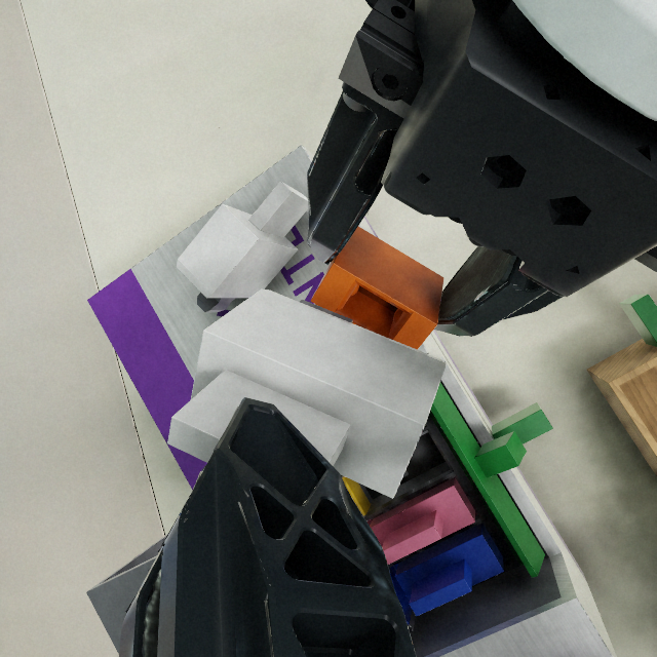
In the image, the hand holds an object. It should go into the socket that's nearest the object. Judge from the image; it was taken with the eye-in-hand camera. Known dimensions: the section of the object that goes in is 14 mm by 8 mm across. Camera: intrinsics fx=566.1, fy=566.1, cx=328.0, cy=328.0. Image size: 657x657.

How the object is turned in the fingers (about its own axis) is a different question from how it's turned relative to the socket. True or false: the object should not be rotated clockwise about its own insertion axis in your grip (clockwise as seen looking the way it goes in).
False
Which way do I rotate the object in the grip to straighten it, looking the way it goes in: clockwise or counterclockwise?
clockwise
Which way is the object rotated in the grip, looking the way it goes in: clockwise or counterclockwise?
counterclockwise
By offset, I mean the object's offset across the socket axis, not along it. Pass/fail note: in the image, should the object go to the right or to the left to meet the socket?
To the right
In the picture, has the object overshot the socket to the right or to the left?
It has overshot to the left.
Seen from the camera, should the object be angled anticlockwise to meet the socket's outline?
No
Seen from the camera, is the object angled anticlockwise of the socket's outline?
Yes
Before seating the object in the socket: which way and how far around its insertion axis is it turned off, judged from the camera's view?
counterclockwise 14°
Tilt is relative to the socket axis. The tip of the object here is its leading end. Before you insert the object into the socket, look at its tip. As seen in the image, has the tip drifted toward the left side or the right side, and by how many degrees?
The right side, 9 degrees
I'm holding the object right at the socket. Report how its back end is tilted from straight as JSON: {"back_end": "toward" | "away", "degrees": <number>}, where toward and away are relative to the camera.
{"back_end": "toward", "degrees": 8}
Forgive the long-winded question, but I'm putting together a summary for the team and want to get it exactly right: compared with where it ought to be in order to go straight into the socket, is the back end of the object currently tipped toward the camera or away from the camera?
Toward
